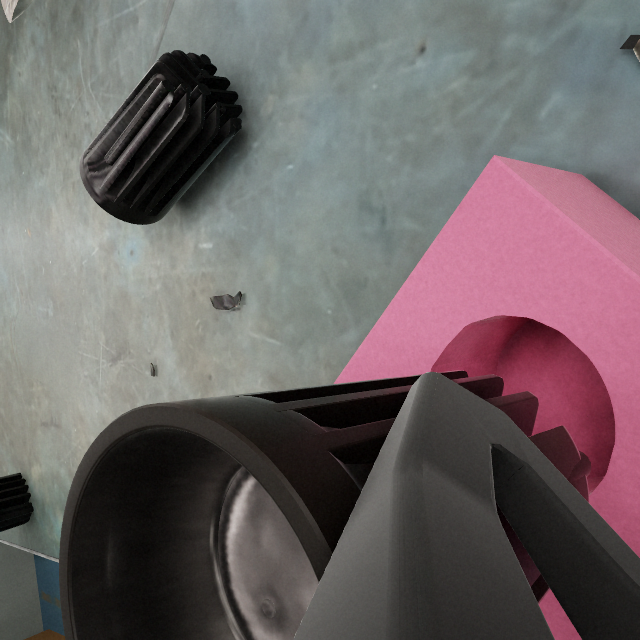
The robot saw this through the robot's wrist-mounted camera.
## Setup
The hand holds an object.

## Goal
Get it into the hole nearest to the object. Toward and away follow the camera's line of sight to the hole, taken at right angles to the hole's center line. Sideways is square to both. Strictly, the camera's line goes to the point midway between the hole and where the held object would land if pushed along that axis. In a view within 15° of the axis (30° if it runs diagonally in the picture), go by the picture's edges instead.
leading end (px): (479, 477)
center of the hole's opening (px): (509, 415)
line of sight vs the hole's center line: 31 deg
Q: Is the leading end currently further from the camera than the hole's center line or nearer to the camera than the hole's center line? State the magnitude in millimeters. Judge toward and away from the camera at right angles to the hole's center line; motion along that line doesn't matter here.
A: nearer, 0.9 mm
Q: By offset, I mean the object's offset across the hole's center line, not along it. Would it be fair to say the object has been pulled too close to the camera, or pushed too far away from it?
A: pulled
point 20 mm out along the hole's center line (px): (462, 433)
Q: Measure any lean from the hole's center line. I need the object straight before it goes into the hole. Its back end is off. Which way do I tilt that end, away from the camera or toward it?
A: Away from the camera.
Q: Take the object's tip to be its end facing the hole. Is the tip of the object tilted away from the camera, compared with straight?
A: Yes
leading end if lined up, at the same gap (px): (455, 436)
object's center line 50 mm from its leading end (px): (325, 559)
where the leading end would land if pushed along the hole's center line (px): (531, 451)
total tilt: 7 deg
